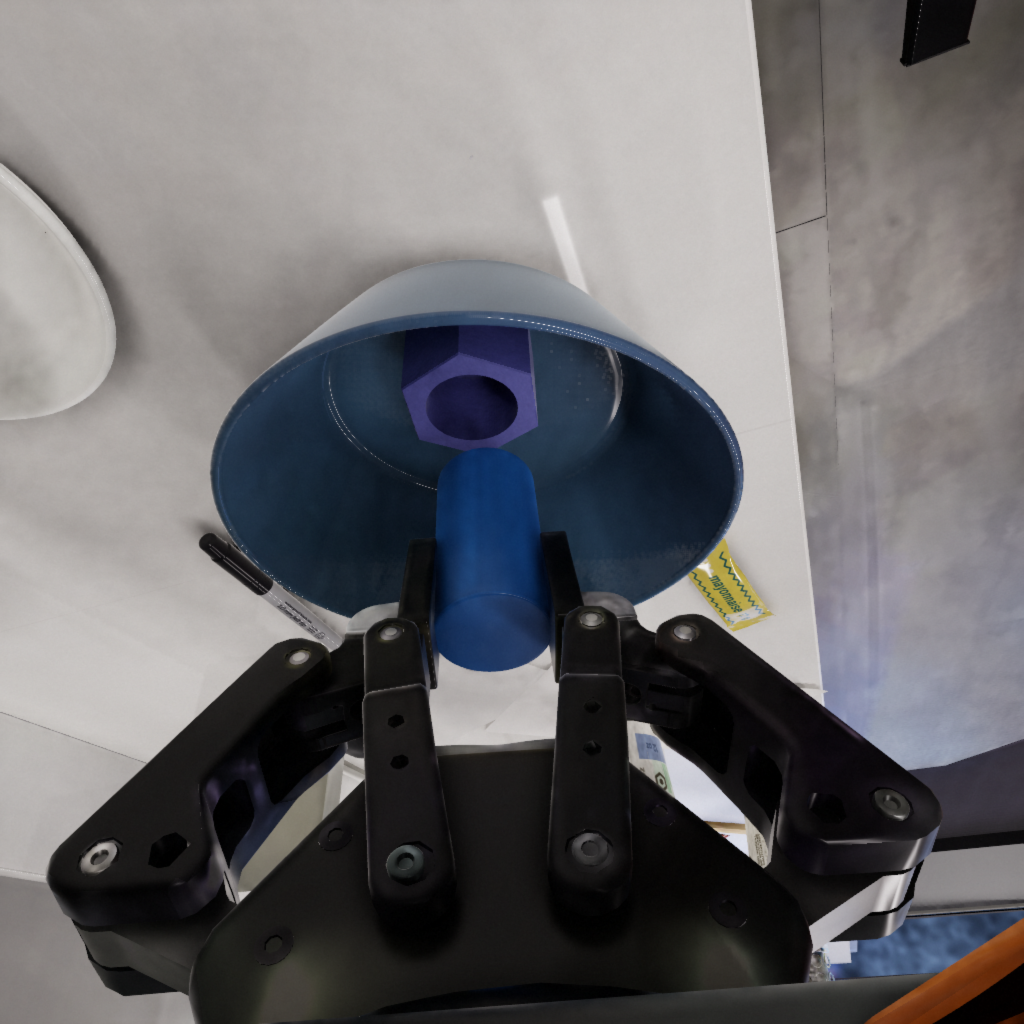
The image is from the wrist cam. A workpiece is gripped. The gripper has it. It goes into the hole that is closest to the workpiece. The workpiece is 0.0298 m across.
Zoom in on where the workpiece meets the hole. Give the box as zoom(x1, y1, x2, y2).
zoom(350, 250, 900, 800)
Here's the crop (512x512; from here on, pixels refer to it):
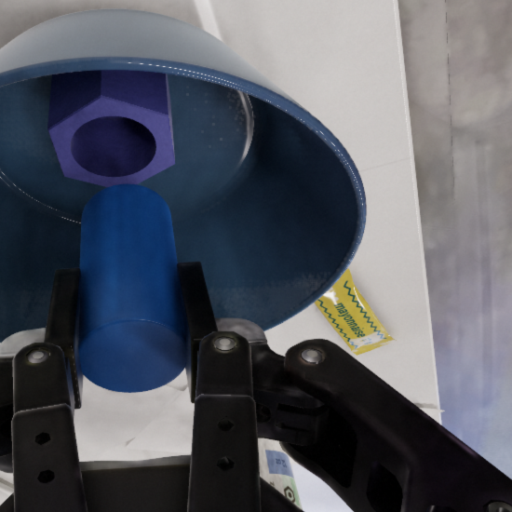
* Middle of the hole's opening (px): (113, 148)
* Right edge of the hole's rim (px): (156, 148)
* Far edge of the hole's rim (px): (113, 177)
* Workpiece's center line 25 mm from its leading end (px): (128, 270)
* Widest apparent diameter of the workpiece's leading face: 90 px
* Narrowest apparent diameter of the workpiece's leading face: 71 px
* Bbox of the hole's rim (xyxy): [70, 116, 156, 176]
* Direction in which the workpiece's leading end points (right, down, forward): [-0.06, -0.64, 0.77]

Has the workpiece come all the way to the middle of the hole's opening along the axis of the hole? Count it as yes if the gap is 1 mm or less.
No
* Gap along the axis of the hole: 29.9 mm
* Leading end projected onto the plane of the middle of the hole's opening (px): (125, 154)
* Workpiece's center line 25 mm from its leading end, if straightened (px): (127, 283)

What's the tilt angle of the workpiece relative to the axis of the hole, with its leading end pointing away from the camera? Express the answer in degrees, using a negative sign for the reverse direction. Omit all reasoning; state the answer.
14.0

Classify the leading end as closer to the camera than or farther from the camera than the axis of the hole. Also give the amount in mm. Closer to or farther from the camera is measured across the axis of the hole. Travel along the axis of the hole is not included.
3.4 mm farther

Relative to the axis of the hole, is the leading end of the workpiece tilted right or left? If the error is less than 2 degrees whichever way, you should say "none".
none
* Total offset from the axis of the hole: 5.5 mm
